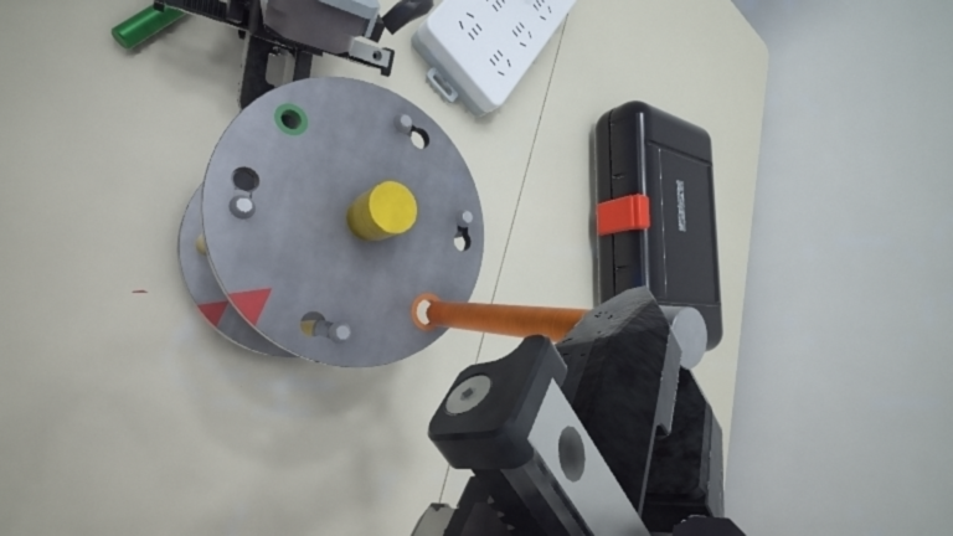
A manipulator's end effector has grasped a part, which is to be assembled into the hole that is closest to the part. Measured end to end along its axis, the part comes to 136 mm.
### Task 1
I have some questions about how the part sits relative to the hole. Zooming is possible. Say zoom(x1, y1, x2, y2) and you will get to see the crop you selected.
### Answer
zoom(370, 270, 500, 400)
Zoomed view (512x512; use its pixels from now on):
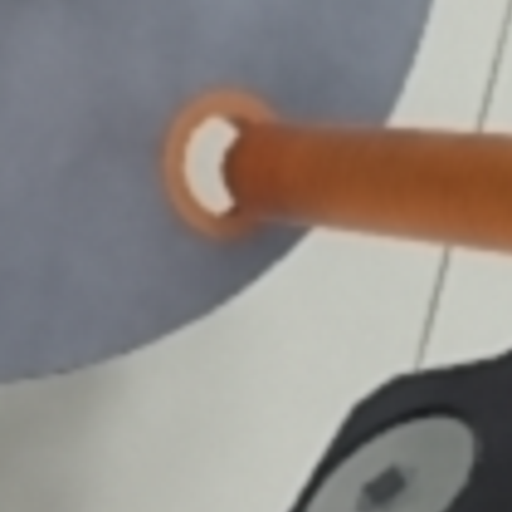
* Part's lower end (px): (251, 168)
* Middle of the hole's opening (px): (229, 164)
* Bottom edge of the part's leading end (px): (252, 208)
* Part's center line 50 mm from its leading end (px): (490, 192)
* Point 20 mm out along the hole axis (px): (315, 158)
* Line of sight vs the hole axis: 30°
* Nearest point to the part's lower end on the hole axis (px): (239, 163)

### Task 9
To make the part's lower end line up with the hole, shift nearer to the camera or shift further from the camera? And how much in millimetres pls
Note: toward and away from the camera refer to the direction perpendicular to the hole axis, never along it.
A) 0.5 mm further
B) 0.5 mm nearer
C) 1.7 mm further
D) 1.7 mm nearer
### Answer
D

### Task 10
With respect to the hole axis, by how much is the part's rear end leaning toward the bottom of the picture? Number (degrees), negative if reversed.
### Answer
5

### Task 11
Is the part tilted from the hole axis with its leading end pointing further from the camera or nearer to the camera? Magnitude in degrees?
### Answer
Further, 1°
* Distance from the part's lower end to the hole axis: 1.8 mm
